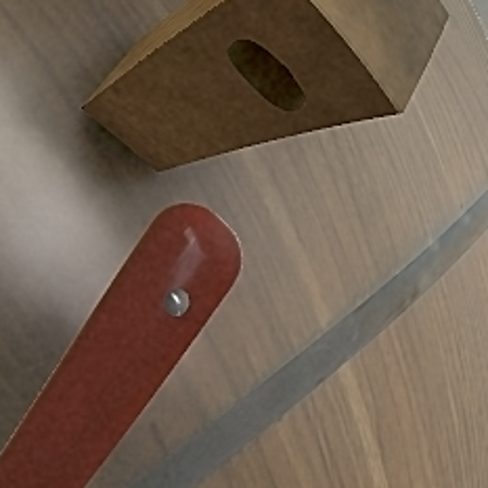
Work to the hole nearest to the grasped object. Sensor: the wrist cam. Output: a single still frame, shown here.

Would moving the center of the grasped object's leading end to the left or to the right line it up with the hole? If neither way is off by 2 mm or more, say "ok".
left
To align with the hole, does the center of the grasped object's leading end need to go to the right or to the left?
left
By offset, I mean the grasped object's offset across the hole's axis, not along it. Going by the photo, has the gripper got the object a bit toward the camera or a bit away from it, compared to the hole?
A bit toward the camera, 1.9 mm.
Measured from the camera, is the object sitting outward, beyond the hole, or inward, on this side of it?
Inward
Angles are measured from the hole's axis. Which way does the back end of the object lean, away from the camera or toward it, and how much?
Away from the camera, 4 degrees.
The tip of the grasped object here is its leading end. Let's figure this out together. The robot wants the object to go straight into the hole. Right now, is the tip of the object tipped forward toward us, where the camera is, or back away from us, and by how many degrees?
Forward toward us, 4 degrees.
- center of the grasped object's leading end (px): [216, 218]
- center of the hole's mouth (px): [267, 75]
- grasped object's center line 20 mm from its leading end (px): [151, 315]
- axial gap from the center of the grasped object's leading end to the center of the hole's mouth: 33.5 mm
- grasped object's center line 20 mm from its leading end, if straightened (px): [151, 313]
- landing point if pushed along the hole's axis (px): [301, 93]
